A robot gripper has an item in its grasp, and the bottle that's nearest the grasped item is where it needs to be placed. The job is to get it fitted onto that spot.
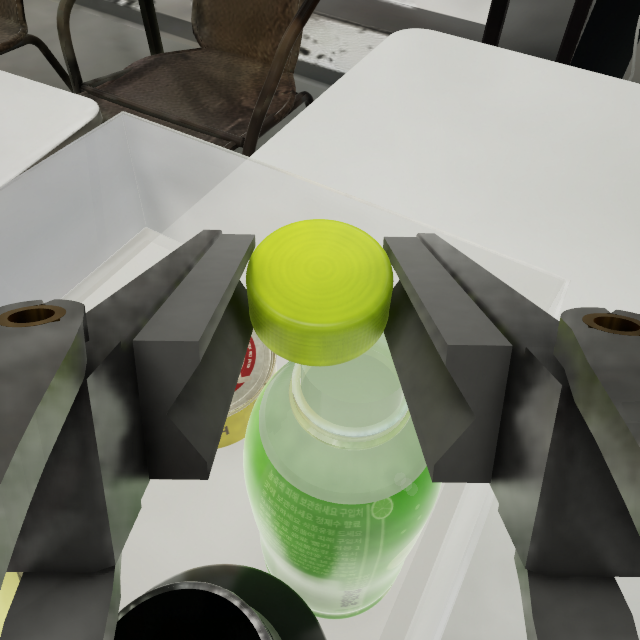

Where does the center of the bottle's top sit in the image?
x=355, y=354
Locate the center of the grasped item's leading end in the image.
x=319, y=306
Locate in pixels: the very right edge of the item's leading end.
x=388, y=311
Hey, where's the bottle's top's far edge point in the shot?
x=357, y=310
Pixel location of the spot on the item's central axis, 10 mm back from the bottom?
x=319, y=277
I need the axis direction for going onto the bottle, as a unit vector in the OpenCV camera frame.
[-0.02, 0.62, 0.79]
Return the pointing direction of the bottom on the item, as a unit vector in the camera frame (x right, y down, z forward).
[-0.01, 0.57, 0.82]
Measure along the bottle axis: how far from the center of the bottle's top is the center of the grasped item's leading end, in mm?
10.9 mm
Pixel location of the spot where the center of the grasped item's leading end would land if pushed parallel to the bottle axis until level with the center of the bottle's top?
x=318, y=335
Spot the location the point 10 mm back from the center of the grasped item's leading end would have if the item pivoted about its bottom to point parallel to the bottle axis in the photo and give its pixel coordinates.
x=319, y=275
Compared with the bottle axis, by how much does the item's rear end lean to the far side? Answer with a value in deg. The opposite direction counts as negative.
-3
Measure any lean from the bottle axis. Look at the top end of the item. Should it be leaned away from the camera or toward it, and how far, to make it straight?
Away from the camera, 3 degrees
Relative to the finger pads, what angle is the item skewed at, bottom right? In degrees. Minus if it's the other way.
0
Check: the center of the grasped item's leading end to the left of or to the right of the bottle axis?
left
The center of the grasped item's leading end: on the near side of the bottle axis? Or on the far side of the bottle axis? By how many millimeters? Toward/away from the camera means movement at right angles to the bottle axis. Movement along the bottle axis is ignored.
far side, 4.4 mm
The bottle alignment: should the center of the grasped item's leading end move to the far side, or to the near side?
near side
